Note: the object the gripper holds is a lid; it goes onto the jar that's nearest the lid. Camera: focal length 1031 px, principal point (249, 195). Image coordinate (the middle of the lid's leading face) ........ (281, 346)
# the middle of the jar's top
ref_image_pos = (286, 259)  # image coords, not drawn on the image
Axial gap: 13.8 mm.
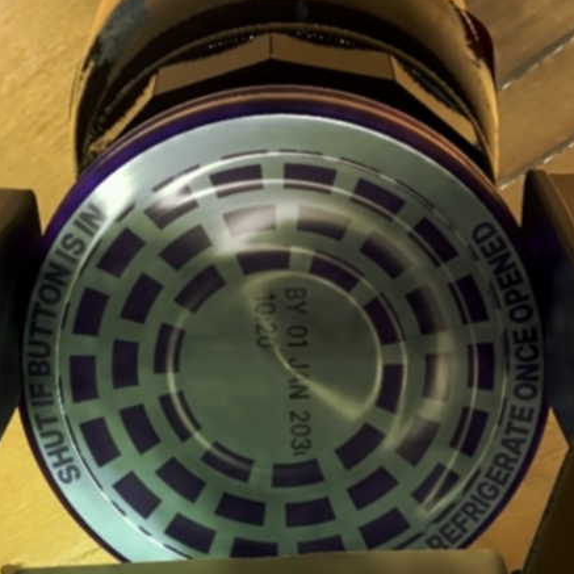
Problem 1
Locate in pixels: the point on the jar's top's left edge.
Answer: (68, 263)

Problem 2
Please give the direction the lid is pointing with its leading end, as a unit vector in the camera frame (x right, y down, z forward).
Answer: [0.04, -0.20, 0.98]

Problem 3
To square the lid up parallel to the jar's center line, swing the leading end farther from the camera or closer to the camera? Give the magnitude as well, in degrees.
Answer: 20 degrees closer

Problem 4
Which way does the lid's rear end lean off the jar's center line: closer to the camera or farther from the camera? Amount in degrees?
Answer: 20 degrees closer

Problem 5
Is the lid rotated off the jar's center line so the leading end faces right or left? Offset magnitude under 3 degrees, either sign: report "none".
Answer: none

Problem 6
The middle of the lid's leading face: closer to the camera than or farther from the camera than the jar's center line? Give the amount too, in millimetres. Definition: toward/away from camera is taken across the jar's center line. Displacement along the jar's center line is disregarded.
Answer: 3.8 mm farther

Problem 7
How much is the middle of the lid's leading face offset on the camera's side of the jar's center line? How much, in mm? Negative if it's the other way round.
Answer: -3.8
